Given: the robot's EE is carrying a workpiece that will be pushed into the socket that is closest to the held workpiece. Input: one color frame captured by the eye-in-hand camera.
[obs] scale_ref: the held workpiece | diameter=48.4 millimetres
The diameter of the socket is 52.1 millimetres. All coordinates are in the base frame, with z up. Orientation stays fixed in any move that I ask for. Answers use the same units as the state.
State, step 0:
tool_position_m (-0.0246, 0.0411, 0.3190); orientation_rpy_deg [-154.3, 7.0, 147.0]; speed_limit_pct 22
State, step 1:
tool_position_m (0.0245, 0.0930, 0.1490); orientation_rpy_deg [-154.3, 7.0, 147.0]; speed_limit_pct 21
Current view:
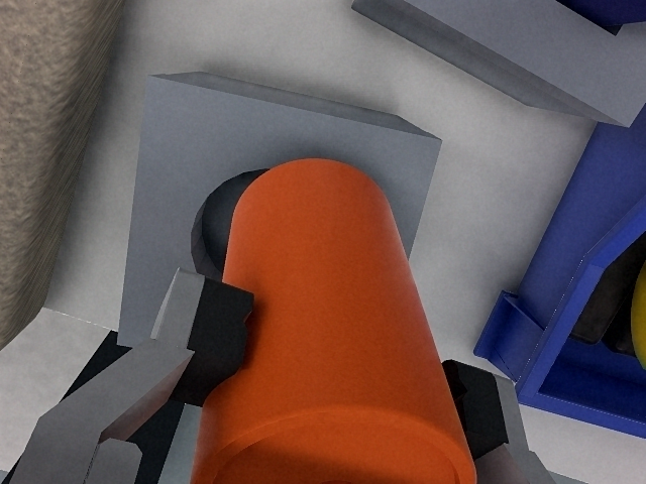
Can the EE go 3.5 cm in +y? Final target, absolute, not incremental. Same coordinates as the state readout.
(0.0245, 0.1280, 0.1490)

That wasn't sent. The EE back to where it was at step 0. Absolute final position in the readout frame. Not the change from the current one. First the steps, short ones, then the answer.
Now at (0.0245, 0.0930, 0.1490)
Move by (-0.0491, -0.0519, 0.1700)
x: 0.0245 - 0.0491 = -0.0246
y: 0.0930 - 0.0519 = 0.0411
z: 0.1490 + 0.1700 = 0.3190
Final answer: (-0.0246, 0.0411, 0.3190)
